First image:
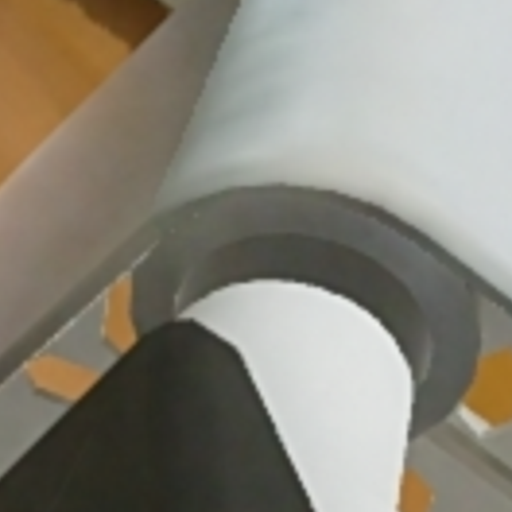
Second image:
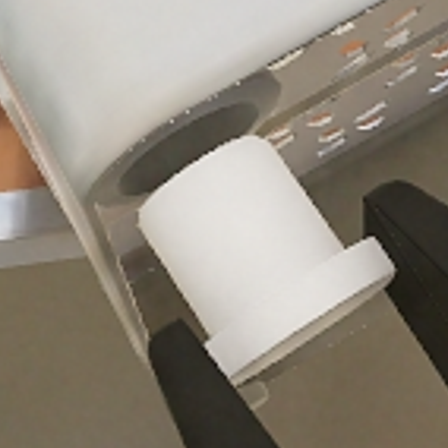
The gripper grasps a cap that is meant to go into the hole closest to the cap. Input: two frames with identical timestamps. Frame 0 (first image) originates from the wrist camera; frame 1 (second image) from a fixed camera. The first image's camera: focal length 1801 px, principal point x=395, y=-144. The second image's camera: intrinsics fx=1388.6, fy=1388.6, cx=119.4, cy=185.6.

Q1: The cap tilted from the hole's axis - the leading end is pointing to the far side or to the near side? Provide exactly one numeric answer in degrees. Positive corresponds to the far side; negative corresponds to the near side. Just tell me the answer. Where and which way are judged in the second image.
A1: -3
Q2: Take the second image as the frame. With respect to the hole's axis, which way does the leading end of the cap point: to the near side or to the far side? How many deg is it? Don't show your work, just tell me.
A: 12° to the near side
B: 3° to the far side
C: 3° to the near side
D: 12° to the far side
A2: C
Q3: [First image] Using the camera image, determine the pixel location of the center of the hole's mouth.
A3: x=301, y=334
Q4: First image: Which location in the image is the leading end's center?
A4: x=289, y=361
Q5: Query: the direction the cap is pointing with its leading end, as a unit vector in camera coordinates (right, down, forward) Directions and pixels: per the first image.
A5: [0.13, -0.56, 0.82]
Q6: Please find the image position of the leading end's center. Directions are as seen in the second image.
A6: x=198, y=176
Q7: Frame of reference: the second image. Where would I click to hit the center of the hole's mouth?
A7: x=188, y=149
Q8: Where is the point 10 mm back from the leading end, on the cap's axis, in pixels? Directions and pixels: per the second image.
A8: x=264, y=275
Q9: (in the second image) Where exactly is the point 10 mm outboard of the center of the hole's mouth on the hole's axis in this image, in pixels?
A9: x=248, y=248
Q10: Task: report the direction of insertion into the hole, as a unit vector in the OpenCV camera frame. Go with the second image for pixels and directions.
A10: [-0.49, -0.83, 0.26]
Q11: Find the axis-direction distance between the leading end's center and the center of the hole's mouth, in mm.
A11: 2.6
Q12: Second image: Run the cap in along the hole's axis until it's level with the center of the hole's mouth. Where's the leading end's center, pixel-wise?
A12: x=183, y=150
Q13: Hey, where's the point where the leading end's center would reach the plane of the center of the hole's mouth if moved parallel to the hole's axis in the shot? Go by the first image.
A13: x=298, y=325
